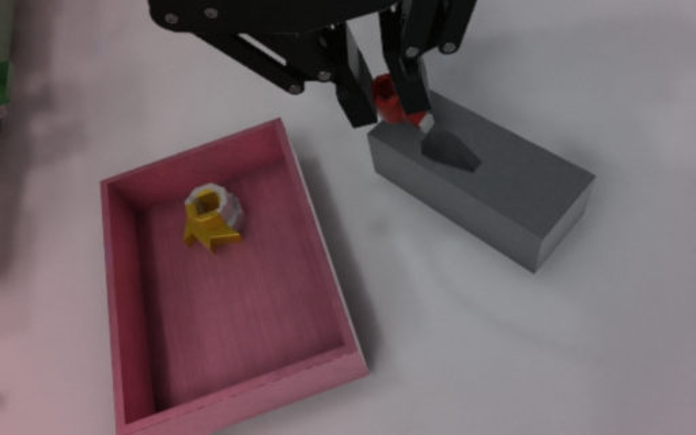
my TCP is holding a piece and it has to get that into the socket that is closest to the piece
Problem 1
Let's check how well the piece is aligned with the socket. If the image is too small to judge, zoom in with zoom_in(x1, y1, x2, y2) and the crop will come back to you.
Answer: zoom_in(300, 10, 540, 250)
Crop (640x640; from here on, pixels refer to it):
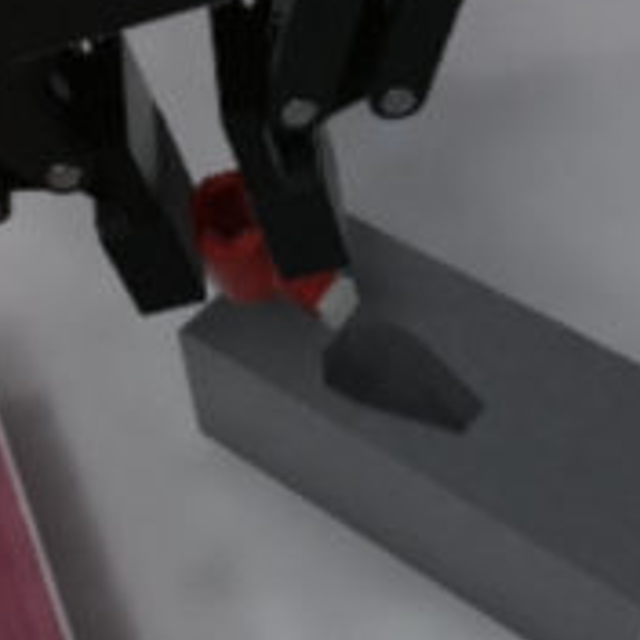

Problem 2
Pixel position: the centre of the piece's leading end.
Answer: [282, 277]

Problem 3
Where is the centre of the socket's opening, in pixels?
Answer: [402, 378]

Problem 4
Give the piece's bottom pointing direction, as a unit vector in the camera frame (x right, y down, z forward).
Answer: [0.30, 0.24, 0.92]

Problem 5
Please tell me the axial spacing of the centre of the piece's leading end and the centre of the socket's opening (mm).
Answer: 9.1 mm

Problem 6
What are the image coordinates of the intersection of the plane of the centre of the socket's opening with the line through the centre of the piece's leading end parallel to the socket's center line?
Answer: [288, 323]

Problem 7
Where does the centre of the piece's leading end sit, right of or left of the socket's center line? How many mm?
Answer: Left, 14.4 mm

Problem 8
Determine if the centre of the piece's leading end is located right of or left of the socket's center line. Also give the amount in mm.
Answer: Left, 14.4 mm

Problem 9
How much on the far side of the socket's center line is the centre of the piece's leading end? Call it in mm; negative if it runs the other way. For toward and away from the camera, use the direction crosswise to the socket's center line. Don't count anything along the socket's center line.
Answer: 11.6

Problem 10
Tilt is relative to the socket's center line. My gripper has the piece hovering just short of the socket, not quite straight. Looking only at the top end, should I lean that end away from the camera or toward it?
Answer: Away from the camera.

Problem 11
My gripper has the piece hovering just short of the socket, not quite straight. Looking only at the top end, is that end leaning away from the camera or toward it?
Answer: Toward the camera.

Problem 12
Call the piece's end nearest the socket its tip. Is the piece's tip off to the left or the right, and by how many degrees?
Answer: The right, 8°
